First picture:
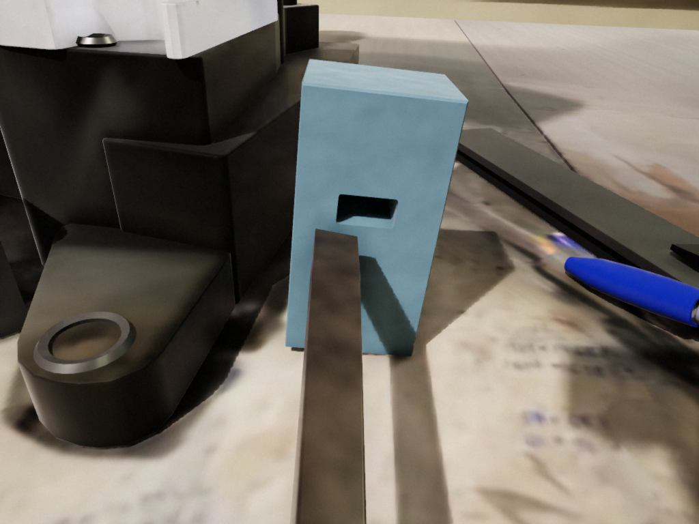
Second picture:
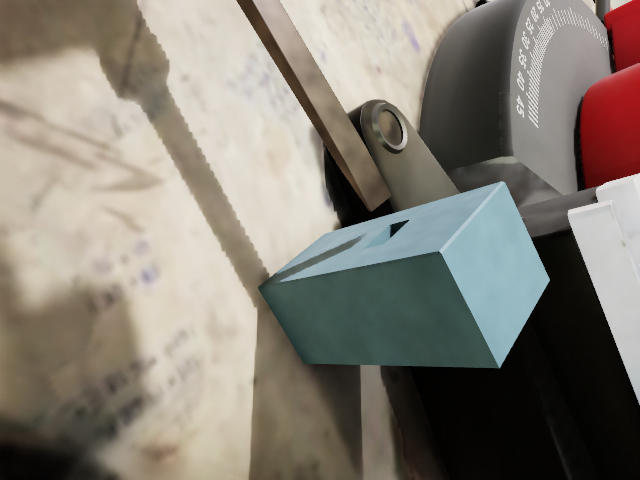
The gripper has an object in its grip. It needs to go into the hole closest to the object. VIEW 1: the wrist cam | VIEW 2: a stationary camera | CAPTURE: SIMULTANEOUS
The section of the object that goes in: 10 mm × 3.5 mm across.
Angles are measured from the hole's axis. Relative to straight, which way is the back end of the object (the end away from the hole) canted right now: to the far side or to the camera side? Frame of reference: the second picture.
Far side

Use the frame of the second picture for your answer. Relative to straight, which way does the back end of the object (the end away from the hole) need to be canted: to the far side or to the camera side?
Camera side

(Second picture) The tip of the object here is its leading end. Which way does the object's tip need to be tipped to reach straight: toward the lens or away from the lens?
Away from the lens, by 3°.

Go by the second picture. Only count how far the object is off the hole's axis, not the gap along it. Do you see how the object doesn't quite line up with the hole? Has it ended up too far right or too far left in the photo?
It's ended up too far right.

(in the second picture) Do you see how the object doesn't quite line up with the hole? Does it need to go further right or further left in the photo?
It needs to go further left.

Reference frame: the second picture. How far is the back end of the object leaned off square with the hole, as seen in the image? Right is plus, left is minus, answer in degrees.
-3°

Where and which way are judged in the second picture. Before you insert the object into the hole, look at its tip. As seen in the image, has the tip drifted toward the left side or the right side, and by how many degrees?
The right side, 3 degrees

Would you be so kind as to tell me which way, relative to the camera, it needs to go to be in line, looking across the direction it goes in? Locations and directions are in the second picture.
Toward the camera

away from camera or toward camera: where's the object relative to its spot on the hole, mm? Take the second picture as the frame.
away from camera, 7.3 mm

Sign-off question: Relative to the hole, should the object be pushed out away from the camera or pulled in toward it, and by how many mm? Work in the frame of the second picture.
In toward the camera, 7.3 mm
